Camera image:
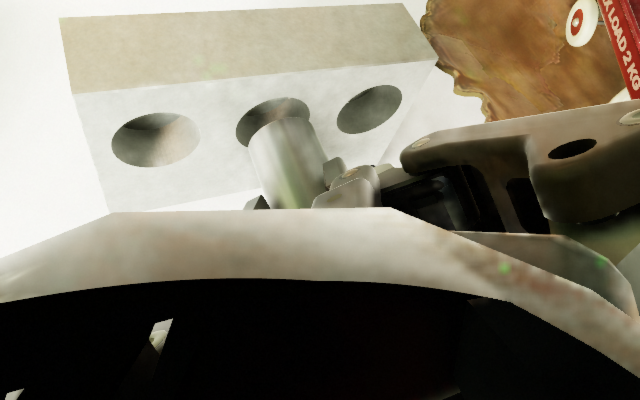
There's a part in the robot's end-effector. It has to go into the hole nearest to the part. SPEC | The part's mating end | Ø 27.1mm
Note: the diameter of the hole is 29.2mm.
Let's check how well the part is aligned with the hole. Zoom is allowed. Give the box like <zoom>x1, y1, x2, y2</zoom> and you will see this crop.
<zoom>170, 70, 360, 260</zoom>
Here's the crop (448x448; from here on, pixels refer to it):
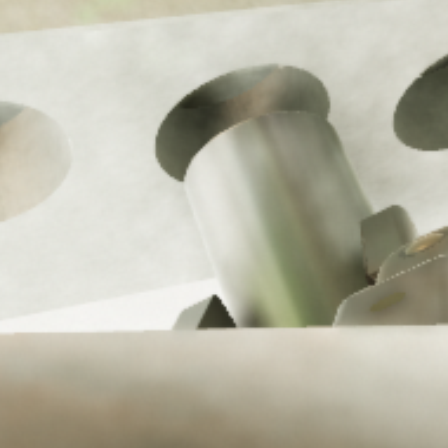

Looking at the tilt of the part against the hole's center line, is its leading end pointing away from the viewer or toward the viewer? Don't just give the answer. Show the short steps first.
Leading end at (261, 161)
30 mm back along its center line: (325, 316)
If it were straight, that would be at (324, 313)
The difference has a component of 2.7 px away from the viewer
At about 2.74 px/mm, that's 2.7 / 2.74 = 1.0 mm
Its tail end leans asin(1.0 / 30) = 2° that way, so its leading end points toward the viewer
Final answer: toward

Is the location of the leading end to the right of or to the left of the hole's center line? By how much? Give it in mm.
0.6 mm right

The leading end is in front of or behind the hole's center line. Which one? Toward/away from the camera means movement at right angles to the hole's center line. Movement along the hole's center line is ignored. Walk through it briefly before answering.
Leading end at (261, 161), hole at (244, 129)
Gap along the axis ≈ 1.8 mm
Pushed straight in, it lands at (257, 152)
Its miss has a component of 26.9 px away from the viewer
Scale that way ≈ 3.58 px/mm
Offset = 26.9 / 3.58 = 7.5 mm
Final answer: behind

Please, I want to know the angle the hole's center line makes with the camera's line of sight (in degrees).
54

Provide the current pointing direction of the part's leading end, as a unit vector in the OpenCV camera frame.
[-0.36, -0.85, 0.39]
